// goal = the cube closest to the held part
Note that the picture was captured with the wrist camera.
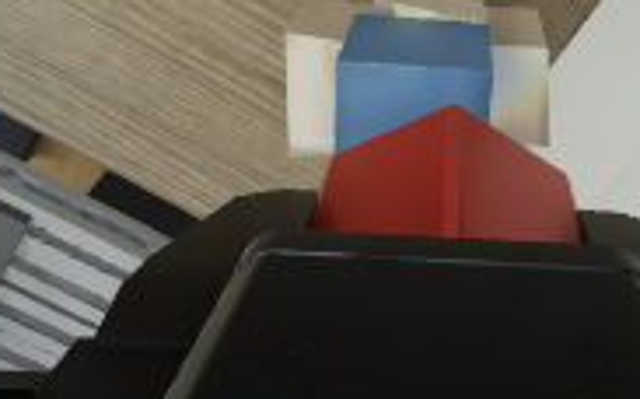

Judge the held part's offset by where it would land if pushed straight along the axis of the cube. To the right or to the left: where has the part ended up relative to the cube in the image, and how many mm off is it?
To the right, 7.5 mm
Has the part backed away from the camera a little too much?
Yes
